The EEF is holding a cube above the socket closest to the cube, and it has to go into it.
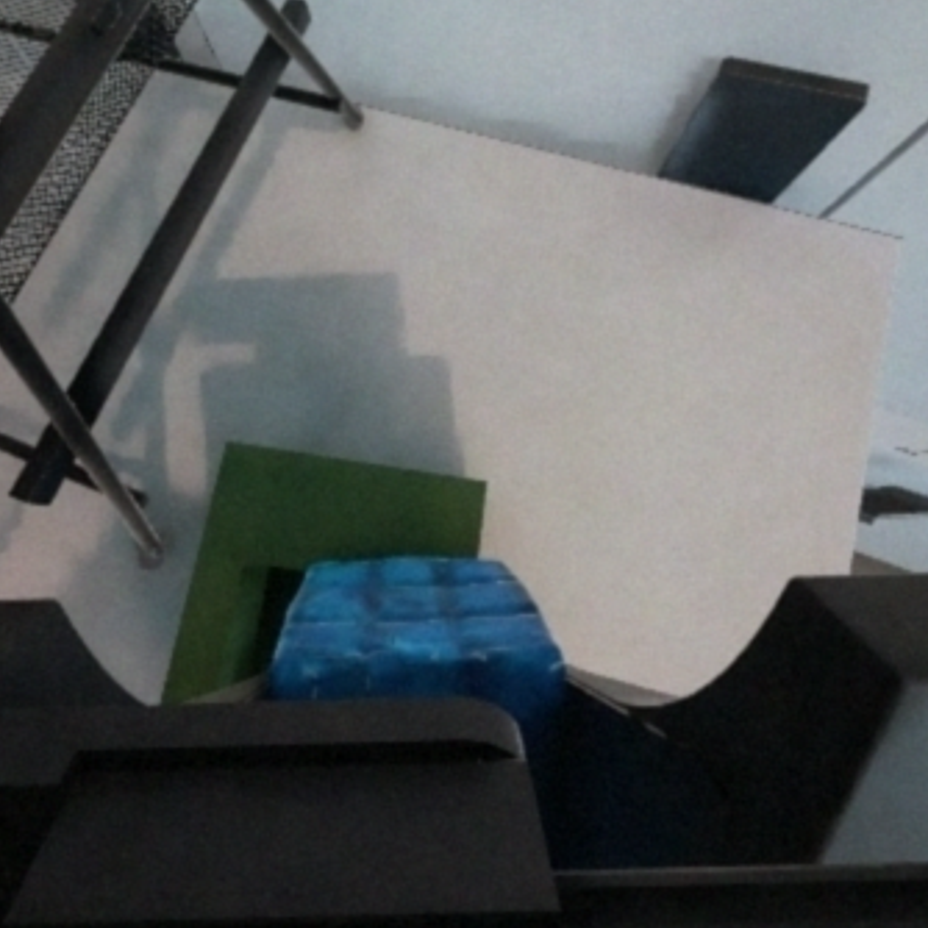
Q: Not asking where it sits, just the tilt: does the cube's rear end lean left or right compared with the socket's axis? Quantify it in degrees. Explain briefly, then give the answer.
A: Leading end at [410, 652]
20 mm back along its center line: [412, 688]
If it were straight, that would be at [405, 667]
The difference has a component of 6.3 px right
At about 3.69 px/mm, that's 6.3 / 3.69 = 1.7 mm
Its rear end leans asin(1.7 / 20) = 5° that way, so its leading end points left
=> 5° right
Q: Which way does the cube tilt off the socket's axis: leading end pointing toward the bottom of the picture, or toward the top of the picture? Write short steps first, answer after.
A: Leading end at [410, 652]
20 mm back along its center line: [412, 688]
If it were straight, that would be at [405, 667]
The difference has a component of 21.9 px toward the bottom of the picture
At about 4.14 px/mm, that's 21.9 / 4.14 = 5.3 mm
Its rear end leans asin(5.3 / 20) = 15° that way, so its leading end points toward the top of the picture
=> up
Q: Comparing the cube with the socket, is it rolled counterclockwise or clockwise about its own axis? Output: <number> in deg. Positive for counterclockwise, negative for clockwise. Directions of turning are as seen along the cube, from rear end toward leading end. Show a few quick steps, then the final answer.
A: Across its leading end, its midline runs from [312, 655] to [508, 649]
Matched to the socket, that would run from [313, 637] to [507, 667]
So it's rolled about 10° counterclockwise
=> 10
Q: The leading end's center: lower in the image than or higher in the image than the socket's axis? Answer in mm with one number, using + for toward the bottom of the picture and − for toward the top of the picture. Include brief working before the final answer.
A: Leading end at [410, 652], socket at [317, 678]
Gap along the axis ≈ 10.9 mm
Pushed straight in, it lands at [412, 646]
Its miss has a component of 34.5 px toward the top of the picture
Scale that way ≈ 3.4 px/mm
Offset = 34.5 / 3.4 = 10.1 mm
=> -10.1
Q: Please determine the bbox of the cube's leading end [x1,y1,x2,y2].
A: [310, 554, 512, 751]
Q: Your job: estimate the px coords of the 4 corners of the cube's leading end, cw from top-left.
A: [310, 560], [505, 554], [512, 746], [314, 751]
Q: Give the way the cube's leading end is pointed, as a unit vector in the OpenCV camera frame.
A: [0.00, 0.03, 1.00]
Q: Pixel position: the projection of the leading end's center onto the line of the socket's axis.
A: [309, 687]
